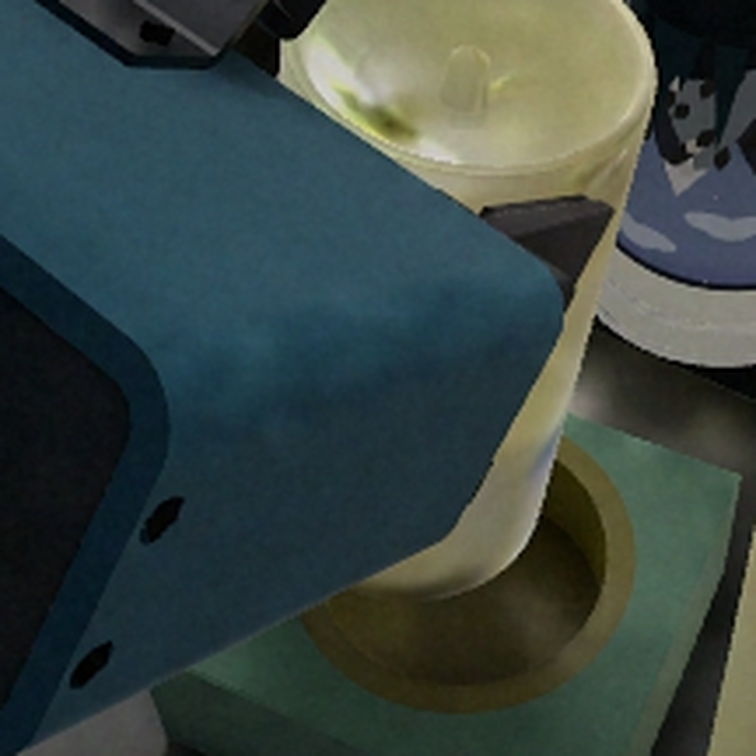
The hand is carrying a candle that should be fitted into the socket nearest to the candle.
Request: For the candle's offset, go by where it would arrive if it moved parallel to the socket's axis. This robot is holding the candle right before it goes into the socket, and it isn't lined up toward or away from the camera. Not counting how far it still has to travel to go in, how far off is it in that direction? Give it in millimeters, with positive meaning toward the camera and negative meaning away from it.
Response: -16.8 mm

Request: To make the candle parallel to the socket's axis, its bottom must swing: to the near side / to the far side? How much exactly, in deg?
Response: Far side, 1°

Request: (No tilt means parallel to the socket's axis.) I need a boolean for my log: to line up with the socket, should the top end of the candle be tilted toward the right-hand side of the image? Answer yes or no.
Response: no
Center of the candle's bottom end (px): [400, 480]
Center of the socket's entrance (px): [461, 549]
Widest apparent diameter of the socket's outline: 291 px
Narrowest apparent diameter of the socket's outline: 255 px
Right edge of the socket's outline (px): [606, 538]
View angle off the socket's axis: 31°
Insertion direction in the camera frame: [0.03, 0.67, 0.75]
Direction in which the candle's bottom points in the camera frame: [-0.12, 0.69, 0.72]
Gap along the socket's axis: 8.2 mm
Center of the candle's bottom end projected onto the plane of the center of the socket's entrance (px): [402, 497]
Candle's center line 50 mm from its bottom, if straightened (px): [389, 363]
